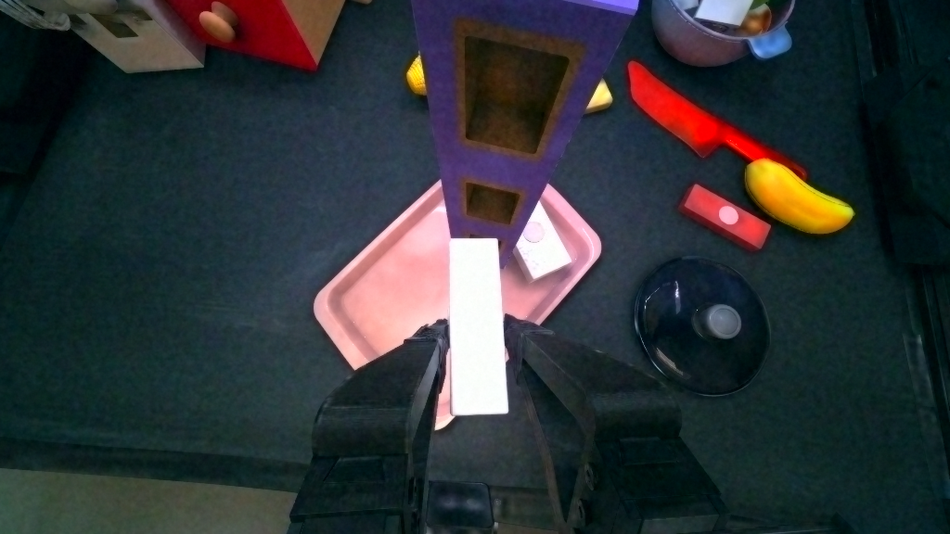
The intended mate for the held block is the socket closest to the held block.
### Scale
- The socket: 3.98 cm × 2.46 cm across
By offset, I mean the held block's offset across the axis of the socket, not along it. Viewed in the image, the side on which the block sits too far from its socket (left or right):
Left
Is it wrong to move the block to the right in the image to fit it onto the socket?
No
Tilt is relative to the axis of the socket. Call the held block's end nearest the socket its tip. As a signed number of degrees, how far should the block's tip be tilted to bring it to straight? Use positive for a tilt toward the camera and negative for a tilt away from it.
+9.2°
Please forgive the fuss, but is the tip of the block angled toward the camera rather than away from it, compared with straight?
No
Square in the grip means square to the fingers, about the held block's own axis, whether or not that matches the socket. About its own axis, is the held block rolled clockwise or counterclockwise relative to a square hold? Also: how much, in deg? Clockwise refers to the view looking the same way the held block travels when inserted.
counterclockwise, 0.8°
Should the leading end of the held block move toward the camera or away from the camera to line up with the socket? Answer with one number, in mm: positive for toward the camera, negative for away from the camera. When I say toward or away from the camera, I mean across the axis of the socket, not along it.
2.3
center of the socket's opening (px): (490, 205)
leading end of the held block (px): (471, 253)
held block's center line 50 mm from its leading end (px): (475, 360)
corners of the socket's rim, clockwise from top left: (466, 181), (520, 194), (509, 225), (466, 215)
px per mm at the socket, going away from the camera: 0.8
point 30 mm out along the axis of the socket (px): (476, 263)
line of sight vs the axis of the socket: 66.9°
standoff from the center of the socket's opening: 25.6 mm
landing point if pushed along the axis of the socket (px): (483, 206)
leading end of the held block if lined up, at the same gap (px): (478, 254)
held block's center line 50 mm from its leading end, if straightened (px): (446, 357)
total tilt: 17.3°
